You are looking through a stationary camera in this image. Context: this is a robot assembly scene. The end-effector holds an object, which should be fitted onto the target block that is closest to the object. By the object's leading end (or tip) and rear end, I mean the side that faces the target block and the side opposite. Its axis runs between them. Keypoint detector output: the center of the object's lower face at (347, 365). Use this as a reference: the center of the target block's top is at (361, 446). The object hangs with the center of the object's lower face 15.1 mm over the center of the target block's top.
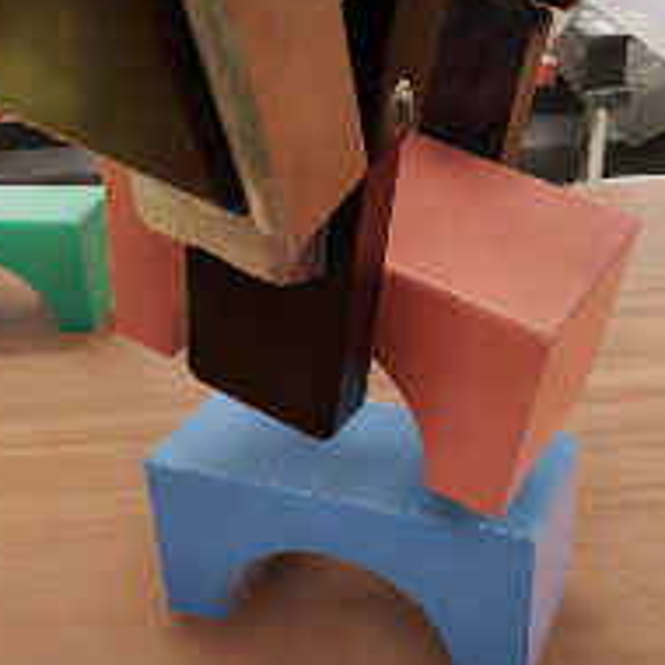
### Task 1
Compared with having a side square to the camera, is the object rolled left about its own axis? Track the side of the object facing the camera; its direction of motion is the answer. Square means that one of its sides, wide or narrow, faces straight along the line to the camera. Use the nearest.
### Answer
yes
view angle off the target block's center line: 59°
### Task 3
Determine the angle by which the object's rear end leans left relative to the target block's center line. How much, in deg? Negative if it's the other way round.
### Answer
-8
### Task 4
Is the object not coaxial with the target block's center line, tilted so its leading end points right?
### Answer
no
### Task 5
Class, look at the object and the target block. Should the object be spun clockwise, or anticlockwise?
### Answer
anticlockwise
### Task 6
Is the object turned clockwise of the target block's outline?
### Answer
Yes.
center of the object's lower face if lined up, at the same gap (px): (357, 355)
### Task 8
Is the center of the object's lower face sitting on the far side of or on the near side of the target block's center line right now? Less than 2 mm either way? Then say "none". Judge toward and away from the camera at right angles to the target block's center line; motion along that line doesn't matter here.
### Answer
near side
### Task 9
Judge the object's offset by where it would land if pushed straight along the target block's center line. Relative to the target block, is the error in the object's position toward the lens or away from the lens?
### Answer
Toward the lens
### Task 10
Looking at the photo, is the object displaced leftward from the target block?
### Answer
Yes
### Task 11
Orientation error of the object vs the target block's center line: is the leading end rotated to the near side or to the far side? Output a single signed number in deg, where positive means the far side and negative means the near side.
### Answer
+14
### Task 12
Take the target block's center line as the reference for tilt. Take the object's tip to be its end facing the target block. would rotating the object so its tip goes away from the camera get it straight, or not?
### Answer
no
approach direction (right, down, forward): [0.05, 0.85, 0.53]
